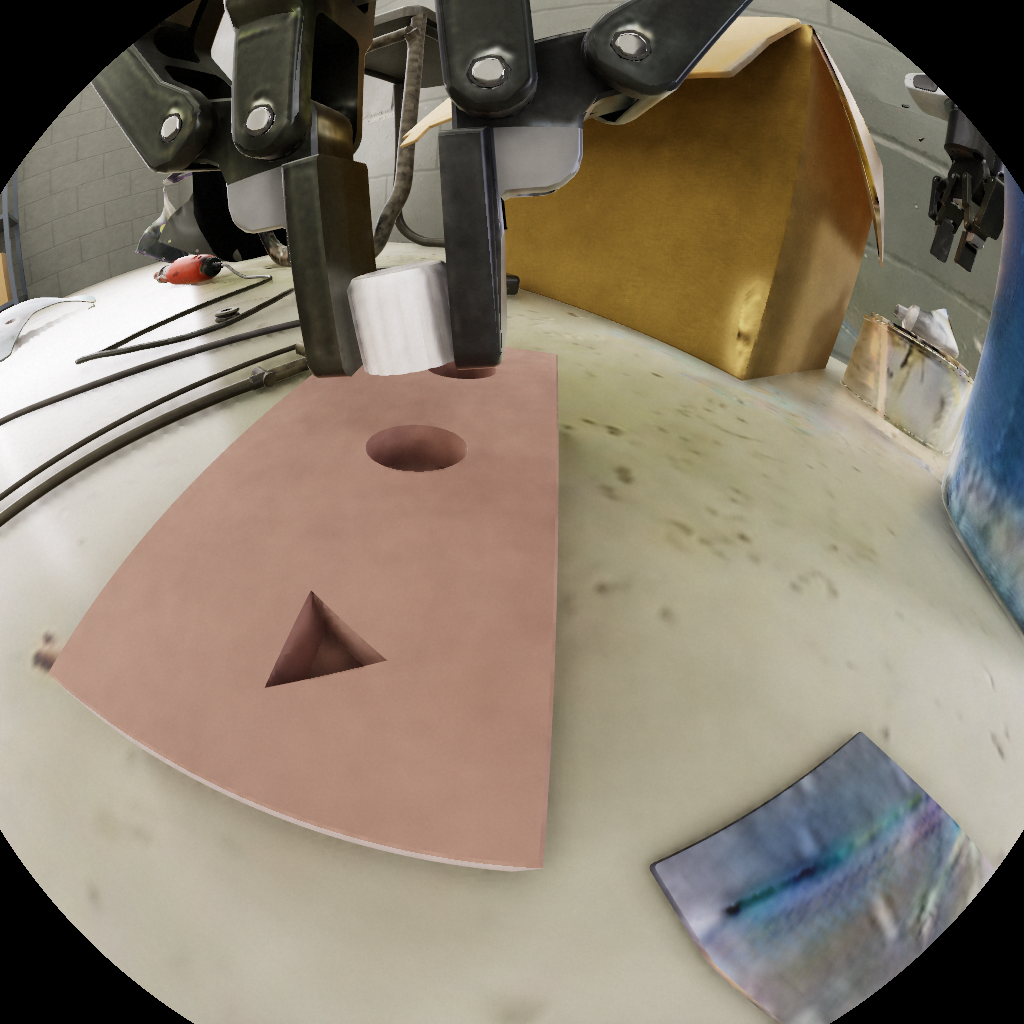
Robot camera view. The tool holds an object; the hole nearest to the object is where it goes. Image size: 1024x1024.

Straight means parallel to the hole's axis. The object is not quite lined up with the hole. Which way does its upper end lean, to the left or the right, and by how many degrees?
To the left, 12°
